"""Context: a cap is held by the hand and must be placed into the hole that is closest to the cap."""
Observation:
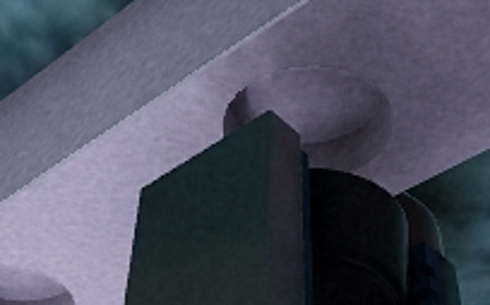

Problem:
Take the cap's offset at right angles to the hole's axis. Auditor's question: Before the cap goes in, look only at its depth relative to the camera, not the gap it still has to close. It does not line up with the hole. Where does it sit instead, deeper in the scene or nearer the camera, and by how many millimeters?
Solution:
Nearer the camera, 2.0 mm
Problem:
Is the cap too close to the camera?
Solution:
Yes.
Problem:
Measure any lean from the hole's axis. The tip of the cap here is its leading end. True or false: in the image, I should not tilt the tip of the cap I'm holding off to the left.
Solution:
False
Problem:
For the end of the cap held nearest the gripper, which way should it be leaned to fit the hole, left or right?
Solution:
right
